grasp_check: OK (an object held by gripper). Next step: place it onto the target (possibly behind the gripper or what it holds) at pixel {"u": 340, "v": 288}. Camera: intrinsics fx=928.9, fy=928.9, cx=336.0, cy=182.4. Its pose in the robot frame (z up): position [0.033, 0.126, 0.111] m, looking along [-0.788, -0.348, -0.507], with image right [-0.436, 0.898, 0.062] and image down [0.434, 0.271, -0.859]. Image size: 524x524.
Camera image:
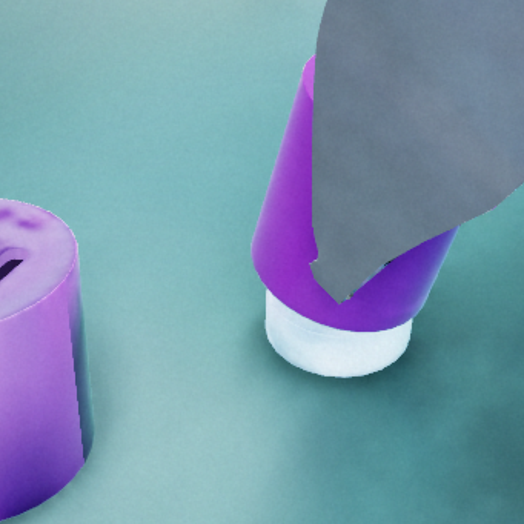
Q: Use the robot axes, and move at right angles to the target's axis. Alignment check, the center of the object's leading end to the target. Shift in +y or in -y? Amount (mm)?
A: -y, 0.5 mm
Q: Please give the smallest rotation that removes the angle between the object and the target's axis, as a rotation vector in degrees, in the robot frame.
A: [13, 1, 0]
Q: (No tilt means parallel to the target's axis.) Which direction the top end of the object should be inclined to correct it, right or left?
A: It should be inclined to the left.
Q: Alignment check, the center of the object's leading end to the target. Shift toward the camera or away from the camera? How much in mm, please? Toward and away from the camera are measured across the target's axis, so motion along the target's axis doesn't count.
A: away, 2.4 mm
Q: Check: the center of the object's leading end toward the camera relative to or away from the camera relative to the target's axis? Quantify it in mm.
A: toward, 2.4 mm
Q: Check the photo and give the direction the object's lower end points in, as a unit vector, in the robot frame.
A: [0.02, -0.23, -0.97]
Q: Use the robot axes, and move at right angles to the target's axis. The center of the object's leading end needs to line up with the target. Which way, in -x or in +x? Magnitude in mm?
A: -x, 2.4 mm
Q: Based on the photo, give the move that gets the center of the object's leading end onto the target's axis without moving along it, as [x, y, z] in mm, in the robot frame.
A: [-2.4, -0.5, 0.0]
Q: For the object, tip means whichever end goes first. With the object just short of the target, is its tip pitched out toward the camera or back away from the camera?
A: Back away from the camera
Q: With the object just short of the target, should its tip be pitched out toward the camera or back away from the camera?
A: Out toward the camera
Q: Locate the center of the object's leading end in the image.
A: (339, 266)
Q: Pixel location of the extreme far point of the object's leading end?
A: (345, 211)
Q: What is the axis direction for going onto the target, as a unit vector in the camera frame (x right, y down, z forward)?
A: [-0.06, 0.86, 0.51]
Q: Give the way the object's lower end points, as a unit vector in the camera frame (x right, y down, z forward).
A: [-0.28, 0.78, 0.56]
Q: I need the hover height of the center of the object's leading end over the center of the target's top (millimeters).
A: 6.0 mm
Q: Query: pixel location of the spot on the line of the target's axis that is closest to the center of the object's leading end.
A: (343, 256)
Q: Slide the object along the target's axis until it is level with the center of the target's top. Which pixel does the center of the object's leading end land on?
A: (337, 297)
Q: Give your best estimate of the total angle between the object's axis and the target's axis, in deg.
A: 13 deg
